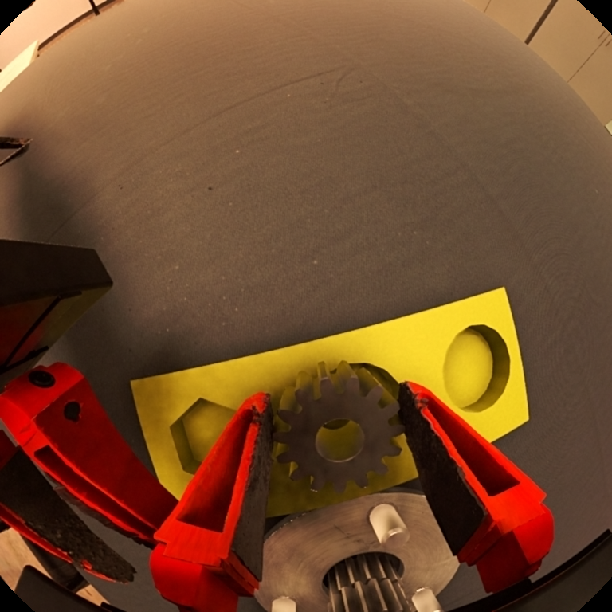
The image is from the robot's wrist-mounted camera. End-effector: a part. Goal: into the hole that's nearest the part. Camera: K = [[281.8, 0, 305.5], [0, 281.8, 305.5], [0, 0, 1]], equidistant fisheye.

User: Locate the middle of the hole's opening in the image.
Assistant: (357, 413)
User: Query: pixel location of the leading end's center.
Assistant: (333, 412)
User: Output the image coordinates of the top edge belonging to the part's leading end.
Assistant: (334, 359)
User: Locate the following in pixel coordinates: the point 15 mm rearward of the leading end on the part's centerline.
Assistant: (337, 427)
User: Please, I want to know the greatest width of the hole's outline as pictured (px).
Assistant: 101
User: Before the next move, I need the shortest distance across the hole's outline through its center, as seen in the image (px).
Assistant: 94
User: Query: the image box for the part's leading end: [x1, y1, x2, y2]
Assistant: [279, 360, 385, 458]
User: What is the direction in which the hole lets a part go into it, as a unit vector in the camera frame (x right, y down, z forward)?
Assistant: [-0.03, 0.16, 0.99]
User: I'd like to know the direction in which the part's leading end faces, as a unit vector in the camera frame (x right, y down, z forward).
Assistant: [0.01, 0.01, 1.00]
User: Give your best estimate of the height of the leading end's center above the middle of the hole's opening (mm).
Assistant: 6
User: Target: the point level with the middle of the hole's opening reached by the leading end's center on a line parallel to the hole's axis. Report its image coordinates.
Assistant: (331, 408)
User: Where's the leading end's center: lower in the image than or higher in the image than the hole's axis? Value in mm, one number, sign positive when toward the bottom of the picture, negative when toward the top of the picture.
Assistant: -2
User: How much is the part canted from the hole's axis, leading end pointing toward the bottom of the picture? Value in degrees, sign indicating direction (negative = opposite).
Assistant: -8
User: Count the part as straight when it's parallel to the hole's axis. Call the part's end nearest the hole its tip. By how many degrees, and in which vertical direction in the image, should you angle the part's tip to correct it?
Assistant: 8° down
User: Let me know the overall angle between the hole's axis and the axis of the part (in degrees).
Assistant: 9
